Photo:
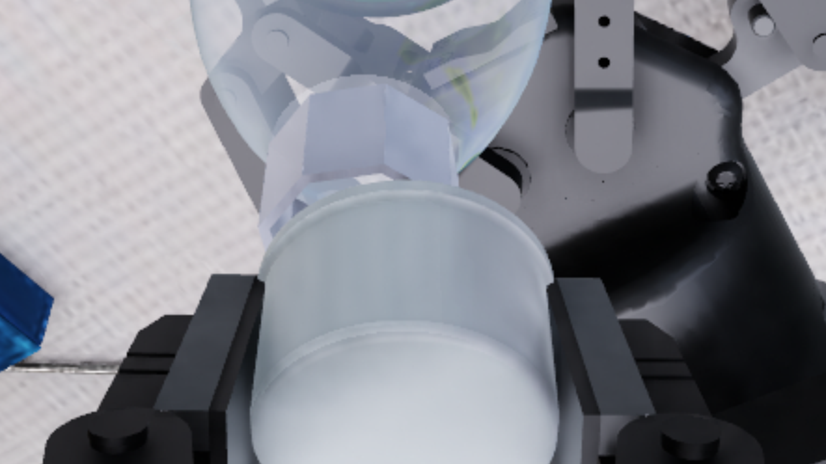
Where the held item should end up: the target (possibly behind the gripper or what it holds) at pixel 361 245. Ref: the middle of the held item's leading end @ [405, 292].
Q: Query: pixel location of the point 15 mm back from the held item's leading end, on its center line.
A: [404, 391]
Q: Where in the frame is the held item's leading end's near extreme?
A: [409, 177]
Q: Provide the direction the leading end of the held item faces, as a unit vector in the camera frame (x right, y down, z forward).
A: [0.00, -0.61, 0.79]
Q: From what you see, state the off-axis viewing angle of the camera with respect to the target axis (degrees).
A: 42
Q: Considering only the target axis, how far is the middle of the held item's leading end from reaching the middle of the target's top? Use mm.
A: 18.3 mm
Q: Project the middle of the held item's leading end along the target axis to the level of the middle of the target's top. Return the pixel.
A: [405, 191]
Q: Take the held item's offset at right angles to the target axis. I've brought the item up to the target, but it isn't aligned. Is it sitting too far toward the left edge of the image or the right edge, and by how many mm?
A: The right edge, 5.5 mm
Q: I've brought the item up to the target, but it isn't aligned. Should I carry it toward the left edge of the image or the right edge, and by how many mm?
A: The left edge, 5.5 mm
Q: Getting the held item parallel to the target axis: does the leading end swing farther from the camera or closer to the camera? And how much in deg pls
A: 1° farther
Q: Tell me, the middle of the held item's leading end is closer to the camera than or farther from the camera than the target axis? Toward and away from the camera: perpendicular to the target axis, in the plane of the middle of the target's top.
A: closer
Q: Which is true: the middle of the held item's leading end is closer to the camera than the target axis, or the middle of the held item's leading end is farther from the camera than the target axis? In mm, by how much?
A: 9.2 mm closer
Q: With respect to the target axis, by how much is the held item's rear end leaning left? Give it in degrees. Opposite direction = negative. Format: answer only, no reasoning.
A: 0
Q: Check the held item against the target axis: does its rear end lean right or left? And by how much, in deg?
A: 0°
